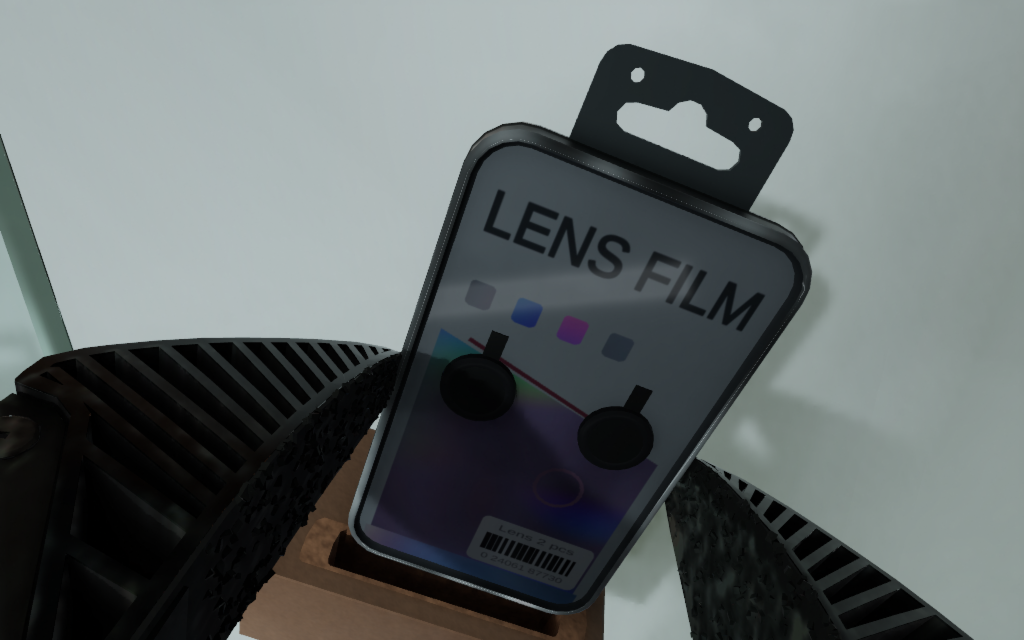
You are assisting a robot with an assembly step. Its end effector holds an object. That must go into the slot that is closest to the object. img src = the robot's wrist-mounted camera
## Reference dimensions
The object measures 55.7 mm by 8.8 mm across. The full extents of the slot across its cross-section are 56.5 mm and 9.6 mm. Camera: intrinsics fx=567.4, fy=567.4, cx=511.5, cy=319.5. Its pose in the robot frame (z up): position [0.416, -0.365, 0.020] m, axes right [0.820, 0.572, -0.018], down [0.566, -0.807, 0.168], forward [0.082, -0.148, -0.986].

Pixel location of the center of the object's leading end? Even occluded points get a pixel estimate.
(463, 570)
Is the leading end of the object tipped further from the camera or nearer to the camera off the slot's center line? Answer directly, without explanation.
Nearer
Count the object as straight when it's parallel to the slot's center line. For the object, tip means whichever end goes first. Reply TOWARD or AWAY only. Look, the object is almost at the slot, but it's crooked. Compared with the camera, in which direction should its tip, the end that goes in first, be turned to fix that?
AWAY
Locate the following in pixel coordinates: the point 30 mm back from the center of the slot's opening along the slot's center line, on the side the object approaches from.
(480, 509)
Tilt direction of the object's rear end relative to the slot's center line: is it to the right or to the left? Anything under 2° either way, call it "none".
none
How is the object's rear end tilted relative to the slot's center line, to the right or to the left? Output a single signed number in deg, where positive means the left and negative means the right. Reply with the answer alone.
-1
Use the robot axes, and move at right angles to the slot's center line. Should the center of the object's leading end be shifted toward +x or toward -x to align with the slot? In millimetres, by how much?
2.1 mm -x
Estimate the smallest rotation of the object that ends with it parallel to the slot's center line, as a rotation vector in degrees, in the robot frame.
[8, 1, 2]
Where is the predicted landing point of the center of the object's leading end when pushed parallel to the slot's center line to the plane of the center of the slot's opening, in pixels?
(452, 594)
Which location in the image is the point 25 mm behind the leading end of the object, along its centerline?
(502, 492)
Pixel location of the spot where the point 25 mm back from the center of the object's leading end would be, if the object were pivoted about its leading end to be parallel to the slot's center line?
(494, 505)
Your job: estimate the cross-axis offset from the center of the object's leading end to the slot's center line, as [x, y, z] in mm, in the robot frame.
[-2.1, 0.6, -2.4]
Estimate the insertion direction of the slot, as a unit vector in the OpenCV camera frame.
[-0.29, 0.76, 0.58]
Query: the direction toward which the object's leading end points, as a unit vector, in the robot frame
[0.21, -0.93, -0.30]
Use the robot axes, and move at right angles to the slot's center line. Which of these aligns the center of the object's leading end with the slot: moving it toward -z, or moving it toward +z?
-z
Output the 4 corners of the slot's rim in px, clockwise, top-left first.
(341, 527), (562, 598), (558, 638), (323, 563)
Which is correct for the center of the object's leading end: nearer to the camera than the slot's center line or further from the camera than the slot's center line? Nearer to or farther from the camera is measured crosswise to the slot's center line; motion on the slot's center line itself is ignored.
Nearer
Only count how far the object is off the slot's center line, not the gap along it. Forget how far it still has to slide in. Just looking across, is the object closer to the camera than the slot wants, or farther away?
closer
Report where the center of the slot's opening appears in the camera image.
(447, 581)
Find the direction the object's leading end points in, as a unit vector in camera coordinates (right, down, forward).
[-0.35, 0.82, 0.45]
